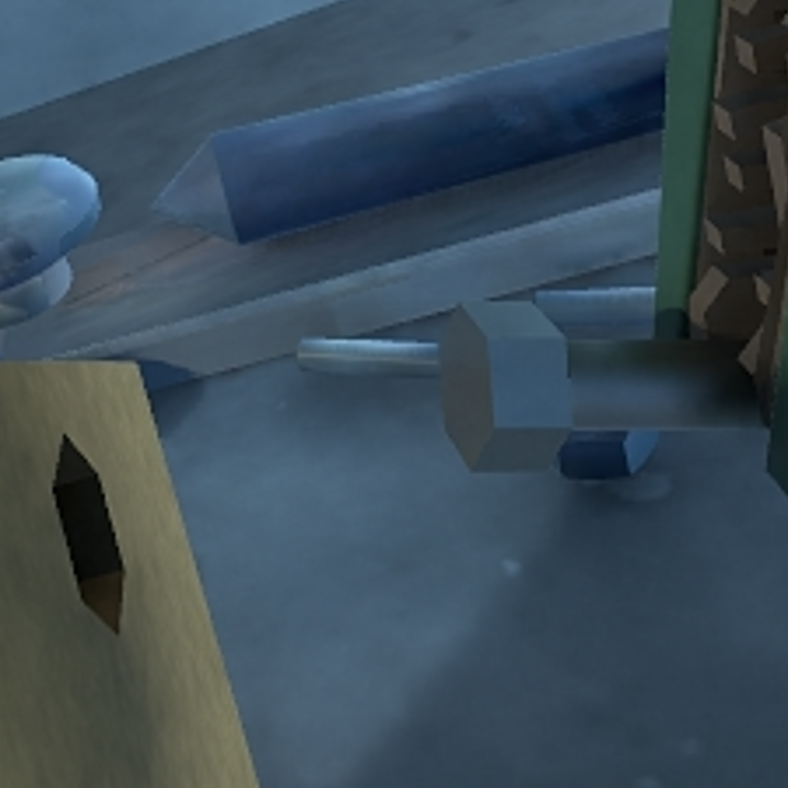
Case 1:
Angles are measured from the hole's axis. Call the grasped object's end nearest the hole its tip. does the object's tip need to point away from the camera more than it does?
yes

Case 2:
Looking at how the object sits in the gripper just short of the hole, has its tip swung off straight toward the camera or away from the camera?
Its tip has swung 18° toward the camera.

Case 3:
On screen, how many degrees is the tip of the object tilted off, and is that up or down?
14°, up

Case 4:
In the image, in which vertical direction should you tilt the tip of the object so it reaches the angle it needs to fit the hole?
Down

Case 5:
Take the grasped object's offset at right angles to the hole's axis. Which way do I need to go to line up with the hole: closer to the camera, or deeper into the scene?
Closer to the camera.

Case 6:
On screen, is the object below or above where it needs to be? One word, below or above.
above

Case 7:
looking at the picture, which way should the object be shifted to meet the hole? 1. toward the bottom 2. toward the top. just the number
1

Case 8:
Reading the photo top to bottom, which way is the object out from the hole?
Toward the top
